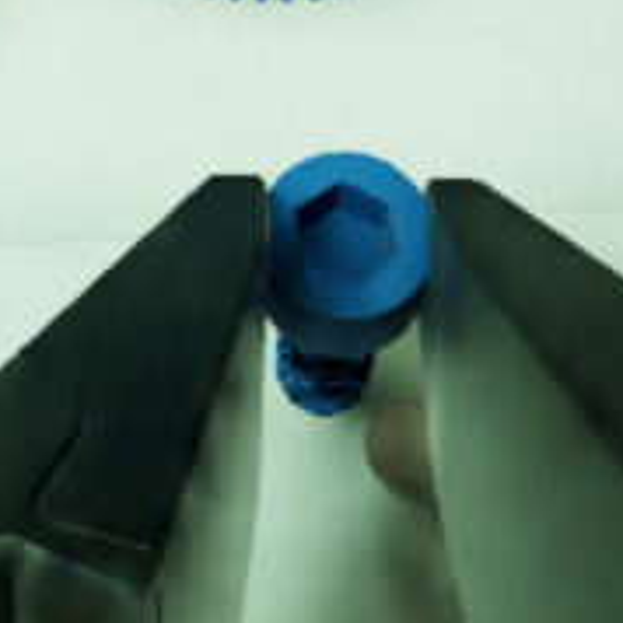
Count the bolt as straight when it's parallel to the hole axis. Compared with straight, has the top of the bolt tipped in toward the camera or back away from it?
It has tipped 11 degrees in toward the camera.
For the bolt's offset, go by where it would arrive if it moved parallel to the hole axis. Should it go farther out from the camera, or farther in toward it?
Farther in toward the camera, 2.4 mm.
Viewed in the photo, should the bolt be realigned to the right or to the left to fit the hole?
Right
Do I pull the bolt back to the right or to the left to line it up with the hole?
right
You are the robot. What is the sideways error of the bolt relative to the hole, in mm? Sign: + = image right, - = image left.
-9.3 mm
